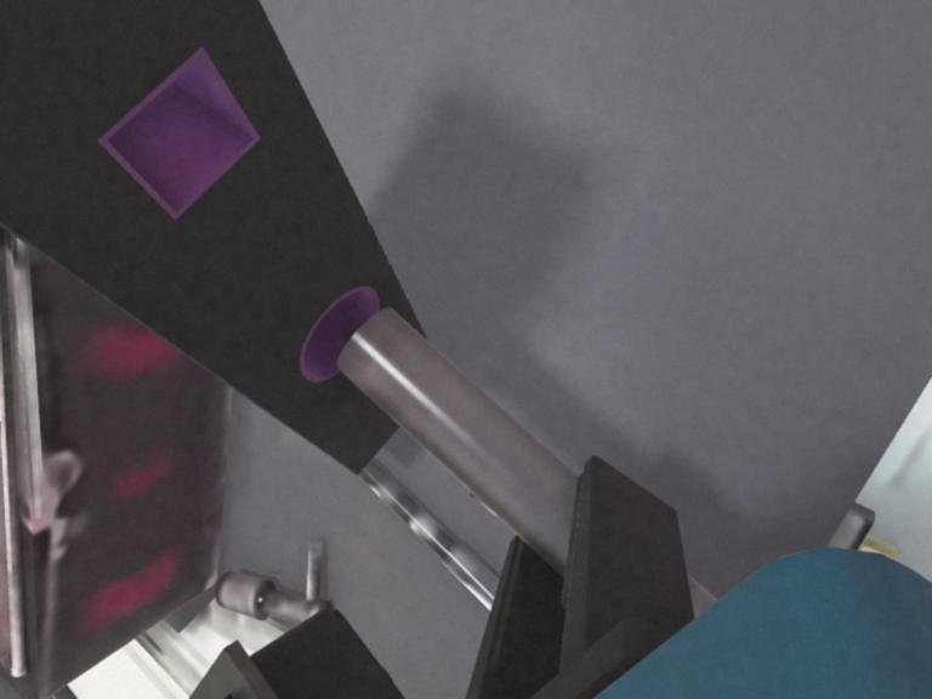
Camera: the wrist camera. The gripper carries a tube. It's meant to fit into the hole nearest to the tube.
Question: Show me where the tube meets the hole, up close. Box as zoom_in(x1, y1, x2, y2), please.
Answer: zoom_in(220, 280, 570, 630)
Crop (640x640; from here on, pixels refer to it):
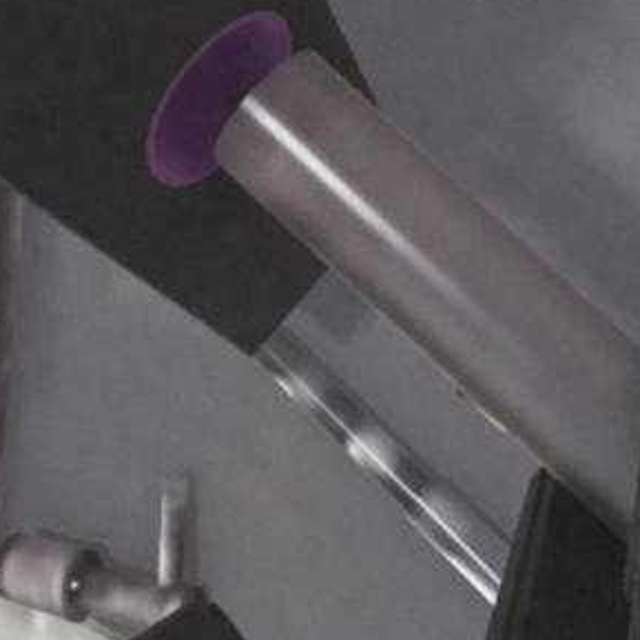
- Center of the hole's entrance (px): (223,100)
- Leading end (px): (258,100)
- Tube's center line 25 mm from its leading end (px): (390,221)
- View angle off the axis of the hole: 61°
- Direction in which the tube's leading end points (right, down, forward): [-0.74, -0.65, 0.16]
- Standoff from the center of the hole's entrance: 2.7 mm
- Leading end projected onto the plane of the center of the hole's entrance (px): (244,89)
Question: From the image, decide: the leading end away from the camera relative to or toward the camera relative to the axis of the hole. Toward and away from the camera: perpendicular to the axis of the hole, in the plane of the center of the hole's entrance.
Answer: Away
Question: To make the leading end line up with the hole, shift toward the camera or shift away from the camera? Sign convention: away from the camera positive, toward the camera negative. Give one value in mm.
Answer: -2.7
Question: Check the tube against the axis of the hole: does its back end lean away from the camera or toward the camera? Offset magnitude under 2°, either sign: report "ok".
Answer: Away
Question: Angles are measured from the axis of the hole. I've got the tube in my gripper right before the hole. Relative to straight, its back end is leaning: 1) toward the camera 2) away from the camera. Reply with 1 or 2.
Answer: 2
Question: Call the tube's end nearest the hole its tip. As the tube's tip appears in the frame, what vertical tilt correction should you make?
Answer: Tip tilted down
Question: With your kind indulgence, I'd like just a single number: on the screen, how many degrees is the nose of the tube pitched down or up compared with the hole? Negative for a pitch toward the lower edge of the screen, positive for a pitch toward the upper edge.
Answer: +4°
